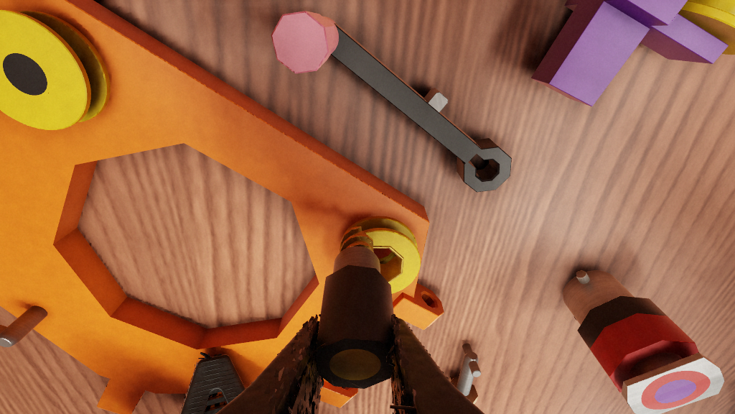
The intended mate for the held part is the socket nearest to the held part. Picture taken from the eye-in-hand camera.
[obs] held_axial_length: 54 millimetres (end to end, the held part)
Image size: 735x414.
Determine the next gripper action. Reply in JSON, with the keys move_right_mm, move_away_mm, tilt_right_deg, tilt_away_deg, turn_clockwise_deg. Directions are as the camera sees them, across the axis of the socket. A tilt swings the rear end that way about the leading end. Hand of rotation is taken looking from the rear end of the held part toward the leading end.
{"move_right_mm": 8.4, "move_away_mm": 14.8, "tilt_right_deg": 0, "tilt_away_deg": -3, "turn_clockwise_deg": 0}

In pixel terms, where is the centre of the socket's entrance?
x=379, y=265

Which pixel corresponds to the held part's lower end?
x=357, y=237

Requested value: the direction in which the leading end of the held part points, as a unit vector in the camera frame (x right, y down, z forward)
[-0.01, -0.52, 0.85]

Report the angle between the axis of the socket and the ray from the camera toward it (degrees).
38.9 degrees

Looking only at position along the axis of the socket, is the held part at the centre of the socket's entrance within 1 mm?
Yes

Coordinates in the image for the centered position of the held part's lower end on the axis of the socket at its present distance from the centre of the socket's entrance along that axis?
x=379, y=267

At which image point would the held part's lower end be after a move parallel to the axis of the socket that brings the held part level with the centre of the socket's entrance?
x=357, y=236

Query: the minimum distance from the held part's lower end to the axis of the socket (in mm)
17 mm
